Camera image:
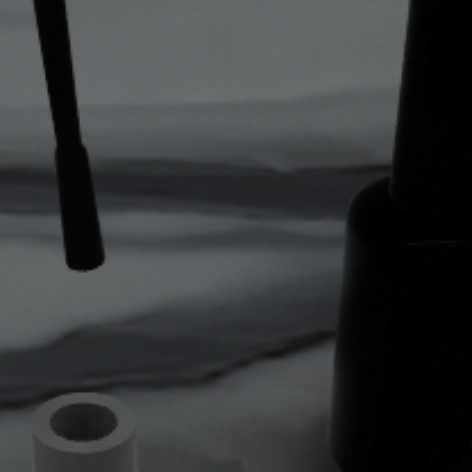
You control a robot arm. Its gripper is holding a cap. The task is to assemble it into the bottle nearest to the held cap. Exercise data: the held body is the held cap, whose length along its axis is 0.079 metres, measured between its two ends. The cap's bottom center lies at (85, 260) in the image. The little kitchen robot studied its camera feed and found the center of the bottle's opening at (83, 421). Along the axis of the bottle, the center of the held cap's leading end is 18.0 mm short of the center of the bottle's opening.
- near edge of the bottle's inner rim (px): (83, 441)
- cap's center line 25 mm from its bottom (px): (52, 22)
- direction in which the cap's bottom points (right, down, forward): [0.11, 0.74, 0.67]
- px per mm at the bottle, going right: 9.6
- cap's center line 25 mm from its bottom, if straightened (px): (80, 13)
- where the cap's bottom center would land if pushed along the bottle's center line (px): (88, 411)
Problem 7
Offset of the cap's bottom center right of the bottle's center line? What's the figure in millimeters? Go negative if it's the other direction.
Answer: 0.6
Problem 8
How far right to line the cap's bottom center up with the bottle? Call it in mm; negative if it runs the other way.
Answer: -0.6
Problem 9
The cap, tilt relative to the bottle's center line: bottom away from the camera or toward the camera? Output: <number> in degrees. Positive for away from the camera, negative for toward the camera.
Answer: 4
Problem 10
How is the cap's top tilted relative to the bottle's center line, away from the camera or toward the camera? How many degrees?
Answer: toward, 4°
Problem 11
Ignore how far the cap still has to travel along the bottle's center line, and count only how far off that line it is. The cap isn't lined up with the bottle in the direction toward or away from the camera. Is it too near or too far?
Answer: Too far
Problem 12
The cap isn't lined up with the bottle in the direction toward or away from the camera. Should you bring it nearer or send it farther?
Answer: Nearer
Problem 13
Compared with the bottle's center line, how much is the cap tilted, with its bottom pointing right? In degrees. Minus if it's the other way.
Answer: 6
